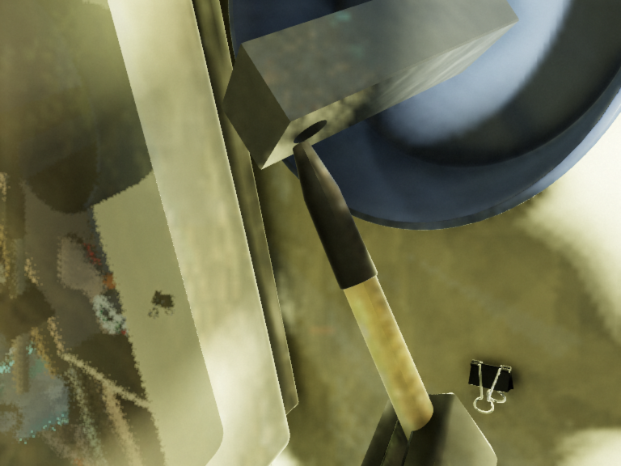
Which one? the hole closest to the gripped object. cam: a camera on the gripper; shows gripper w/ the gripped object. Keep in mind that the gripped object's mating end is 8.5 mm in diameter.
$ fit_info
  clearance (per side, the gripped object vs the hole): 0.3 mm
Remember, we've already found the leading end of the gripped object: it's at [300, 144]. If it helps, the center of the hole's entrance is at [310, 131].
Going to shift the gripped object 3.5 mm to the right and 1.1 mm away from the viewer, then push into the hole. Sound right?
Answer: No. Swing the gripped object's rear end 9 deg to the right, pivoting on its leading end. Then make that move, and guide it straight in.
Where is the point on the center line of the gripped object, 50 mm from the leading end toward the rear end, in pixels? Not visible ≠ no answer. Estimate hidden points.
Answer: [388, 349]
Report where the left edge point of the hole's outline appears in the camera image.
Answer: [293, 142]
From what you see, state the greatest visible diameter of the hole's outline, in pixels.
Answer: 40 px
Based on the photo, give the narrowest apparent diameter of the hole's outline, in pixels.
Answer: 9 px
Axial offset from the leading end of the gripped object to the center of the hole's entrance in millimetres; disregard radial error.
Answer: 1.5 mm
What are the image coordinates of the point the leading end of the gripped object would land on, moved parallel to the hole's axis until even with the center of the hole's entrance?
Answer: [296, 139]
